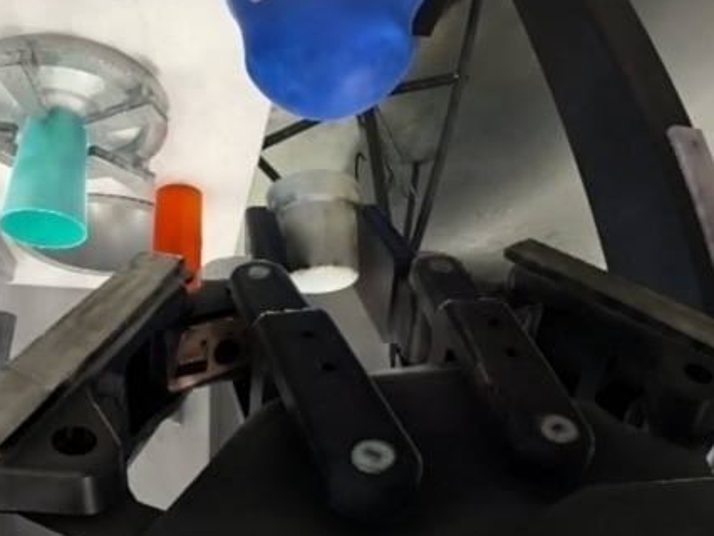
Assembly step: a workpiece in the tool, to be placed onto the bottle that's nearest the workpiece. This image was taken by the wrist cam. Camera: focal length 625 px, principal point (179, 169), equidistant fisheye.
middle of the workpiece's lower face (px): (312, 192)
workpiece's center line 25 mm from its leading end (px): (320, 281)
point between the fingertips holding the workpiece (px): (310, 239)
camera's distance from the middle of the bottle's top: 18.8 cm
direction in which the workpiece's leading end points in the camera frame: [0.01, -0.86, 0.51]
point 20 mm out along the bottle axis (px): (352, 162)
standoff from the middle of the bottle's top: 30.9 mm
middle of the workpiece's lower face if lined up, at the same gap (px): (356, 196)
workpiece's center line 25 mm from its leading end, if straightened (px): (319, 281)
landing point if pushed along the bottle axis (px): (303, 100)
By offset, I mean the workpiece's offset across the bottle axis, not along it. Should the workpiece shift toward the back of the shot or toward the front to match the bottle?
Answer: Toward the back
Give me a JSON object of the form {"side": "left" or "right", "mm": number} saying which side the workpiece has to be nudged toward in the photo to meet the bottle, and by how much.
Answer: {"side": "right", "mm": 11.7}
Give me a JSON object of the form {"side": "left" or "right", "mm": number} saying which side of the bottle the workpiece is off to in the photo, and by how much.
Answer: {"side": "left", "mm": 11.7}
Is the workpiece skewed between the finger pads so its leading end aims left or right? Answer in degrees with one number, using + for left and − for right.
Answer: -1
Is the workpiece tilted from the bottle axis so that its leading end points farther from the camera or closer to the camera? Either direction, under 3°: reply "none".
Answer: none
